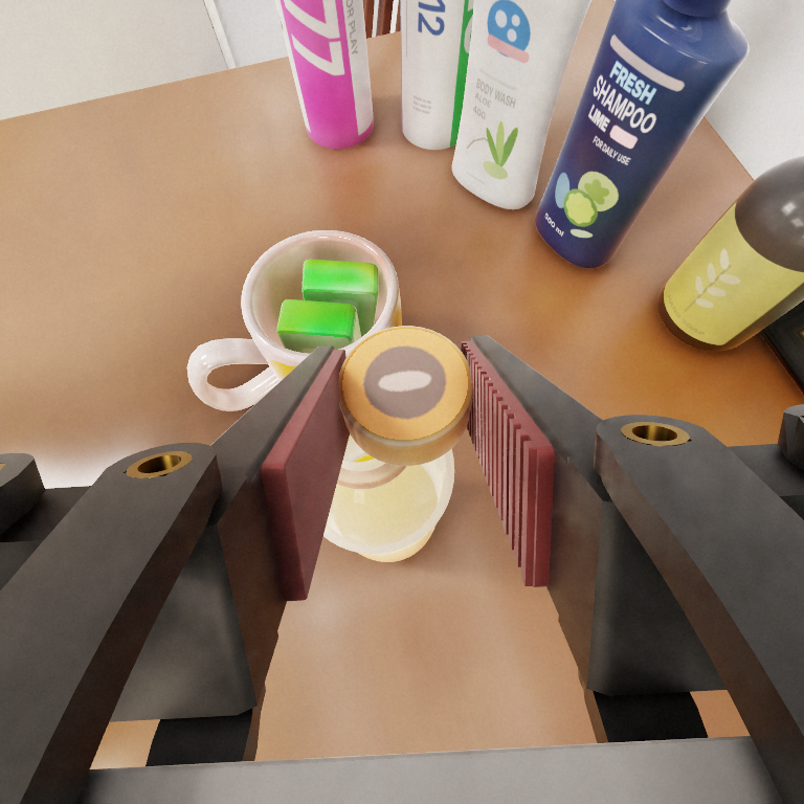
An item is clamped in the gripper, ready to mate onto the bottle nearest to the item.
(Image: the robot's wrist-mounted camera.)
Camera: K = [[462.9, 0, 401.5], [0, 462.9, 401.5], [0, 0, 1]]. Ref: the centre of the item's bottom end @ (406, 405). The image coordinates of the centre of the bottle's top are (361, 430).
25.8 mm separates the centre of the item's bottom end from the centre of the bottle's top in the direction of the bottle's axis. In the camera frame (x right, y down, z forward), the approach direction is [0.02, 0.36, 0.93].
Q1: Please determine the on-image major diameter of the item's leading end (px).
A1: 126 px

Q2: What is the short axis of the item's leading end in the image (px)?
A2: 114 px

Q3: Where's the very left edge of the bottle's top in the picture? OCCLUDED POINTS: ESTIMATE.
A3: (307, 439)

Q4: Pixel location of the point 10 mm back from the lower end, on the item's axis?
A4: (405, 388)

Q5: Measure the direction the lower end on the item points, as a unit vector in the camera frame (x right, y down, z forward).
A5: [0.04, 0.43, 0.90]

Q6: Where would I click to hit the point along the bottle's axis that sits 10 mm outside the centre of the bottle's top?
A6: (357, 419)

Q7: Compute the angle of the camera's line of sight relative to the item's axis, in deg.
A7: 25 deg

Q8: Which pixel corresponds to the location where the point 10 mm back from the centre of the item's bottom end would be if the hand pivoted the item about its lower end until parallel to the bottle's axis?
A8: (406, 391)

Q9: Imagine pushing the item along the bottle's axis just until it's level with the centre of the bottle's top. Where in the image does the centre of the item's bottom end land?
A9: (407, 434)

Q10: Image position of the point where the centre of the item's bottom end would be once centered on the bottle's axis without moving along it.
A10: (351, 400)

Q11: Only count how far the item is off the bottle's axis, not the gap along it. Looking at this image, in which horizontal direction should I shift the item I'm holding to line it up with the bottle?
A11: To the left.

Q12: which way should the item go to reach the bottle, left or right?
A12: left

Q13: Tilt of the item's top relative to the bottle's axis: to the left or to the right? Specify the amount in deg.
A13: Left, 1 deg

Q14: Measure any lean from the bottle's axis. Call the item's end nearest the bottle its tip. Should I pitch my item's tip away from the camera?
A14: Yes.

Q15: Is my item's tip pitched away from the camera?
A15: No.

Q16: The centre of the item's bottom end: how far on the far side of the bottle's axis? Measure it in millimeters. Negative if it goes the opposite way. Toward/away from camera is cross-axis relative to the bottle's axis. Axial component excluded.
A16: -4
